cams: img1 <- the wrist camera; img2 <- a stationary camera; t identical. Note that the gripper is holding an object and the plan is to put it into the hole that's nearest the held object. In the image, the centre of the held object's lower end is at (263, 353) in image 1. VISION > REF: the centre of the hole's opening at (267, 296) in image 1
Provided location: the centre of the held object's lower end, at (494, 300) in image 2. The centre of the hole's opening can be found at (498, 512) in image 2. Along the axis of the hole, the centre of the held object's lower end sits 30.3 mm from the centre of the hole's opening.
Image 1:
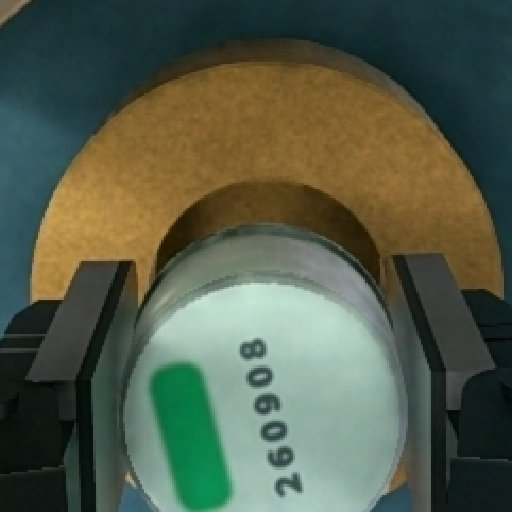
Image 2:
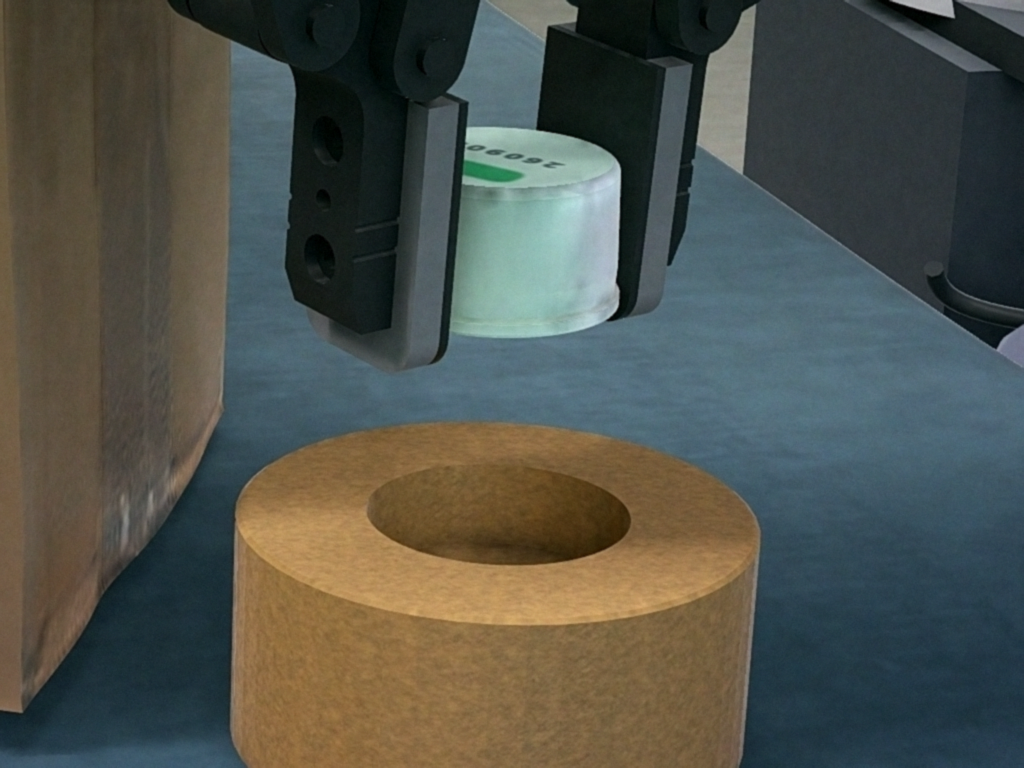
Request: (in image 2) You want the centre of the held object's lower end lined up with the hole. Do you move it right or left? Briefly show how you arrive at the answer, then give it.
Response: Leading end at (494, 300), hole at (498, 512)
Gap along the axis ≈ 30.3 mm
Pushed straight in, it lands at (483, 506)
Its miss has a component of 15.2 px left
Scale that way ≈ 7.21 px/mm
Offset = 15.2 / 7.21 = 2.1 mm
So: Right
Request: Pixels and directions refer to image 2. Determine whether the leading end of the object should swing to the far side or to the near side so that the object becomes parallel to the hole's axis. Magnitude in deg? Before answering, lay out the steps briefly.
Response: Leading end at (494, 300)
20 mm back along its center line: (500, 157)
If it were straight, that would be at (501, 158)
The difference has a component of 0.4 px to the far side
At about 2.06 px/mm, that's 0.4 / 2.06 = 0.2 mm
Its tail end leans asin(0.2 / 20) = 1° that way, so its leading end points to the near side
So: 1° to the far side
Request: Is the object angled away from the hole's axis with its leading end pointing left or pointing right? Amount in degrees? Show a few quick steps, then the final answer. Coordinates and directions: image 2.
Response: Leading end at (494, 300)
20 mm back along its center line: (500, 157)
If it were straight, that would be at (501, 158)
The difference has a component of 0.8 px left
At about 7.48 px/mm, that's 0.8 / 7.48 = 0.1 mm
Its tail end leans asin(0.1 / 20) = 0° that way
So: 0°
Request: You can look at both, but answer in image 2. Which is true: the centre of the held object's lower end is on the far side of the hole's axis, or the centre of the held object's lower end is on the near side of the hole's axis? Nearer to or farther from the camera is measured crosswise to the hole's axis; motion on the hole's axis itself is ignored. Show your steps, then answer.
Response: Image 2: leading end at (494, 300), hole at (498, 512)
Image 1: leading end at (263, 353), hole at (267, 296)
Let g be the gap along the axis, d the offset away from image 2's camera, and s the offset to the right in image 2
s ≈ -2.1 mm
In image 2 it looks 28.8 mm out along the axis: 0.93 g + 0.38 d = 28.8
In image 1 it looks 6.9 mm out along the axis: 0.32 g - 0.72 d + 0.61 s = 6.9
Solving: g = 30.1 mm, d = 2.0 mm
So: Far side
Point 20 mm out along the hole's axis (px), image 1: (266, 345)
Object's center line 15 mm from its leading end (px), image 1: (262, 401)
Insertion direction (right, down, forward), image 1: [-0.01, -0.05, 1.00]
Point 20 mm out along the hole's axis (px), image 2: (505, 377)
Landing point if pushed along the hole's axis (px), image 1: (265, 278)
